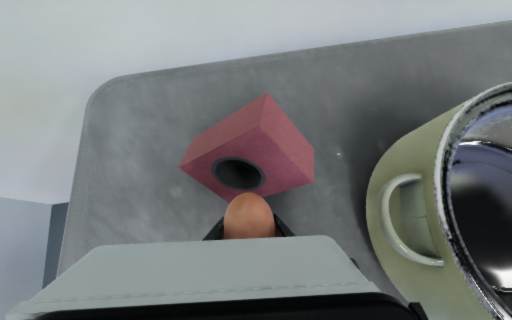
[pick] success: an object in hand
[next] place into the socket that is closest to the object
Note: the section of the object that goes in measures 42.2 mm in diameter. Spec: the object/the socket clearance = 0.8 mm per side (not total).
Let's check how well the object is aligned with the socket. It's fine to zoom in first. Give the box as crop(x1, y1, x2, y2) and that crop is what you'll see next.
crop(180, 130, 320, 270)
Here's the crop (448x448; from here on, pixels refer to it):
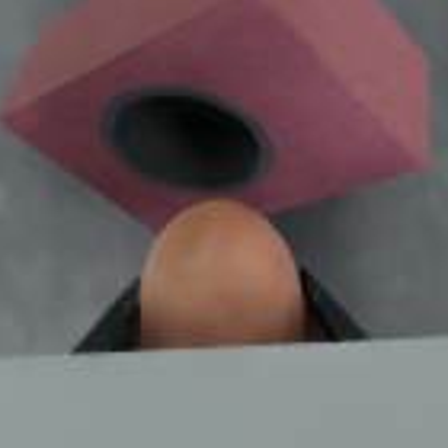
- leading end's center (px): [217, 203]
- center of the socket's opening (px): [186, 144]
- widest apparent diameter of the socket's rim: 152 px
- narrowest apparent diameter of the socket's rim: 87 px
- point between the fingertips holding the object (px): [219, 290]
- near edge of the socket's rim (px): [195, 98]
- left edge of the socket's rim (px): [112, 126]
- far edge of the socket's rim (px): [178, 184]
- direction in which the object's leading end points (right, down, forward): [-0.05, -0.89, 0.46]
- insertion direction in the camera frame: [0.16, -0.75, 0.64]
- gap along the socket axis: 16.5 mm
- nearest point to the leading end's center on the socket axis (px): [173, 192]
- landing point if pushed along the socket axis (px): [228, 155]
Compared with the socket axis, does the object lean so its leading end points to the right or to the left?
left
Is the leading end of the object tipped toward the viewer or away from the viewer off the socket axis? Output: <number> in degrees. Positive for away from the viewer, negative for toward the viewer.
-11
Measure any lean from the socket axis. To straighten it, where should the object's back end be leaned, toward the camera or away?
It should be leaned toward the camera.
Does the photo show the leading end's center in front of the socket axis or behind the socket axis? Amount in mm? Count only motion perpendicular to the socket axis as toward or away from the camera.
0.2 mm behind
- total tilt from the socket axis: 18 degrees
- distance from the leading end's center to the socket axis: 12.5 mm
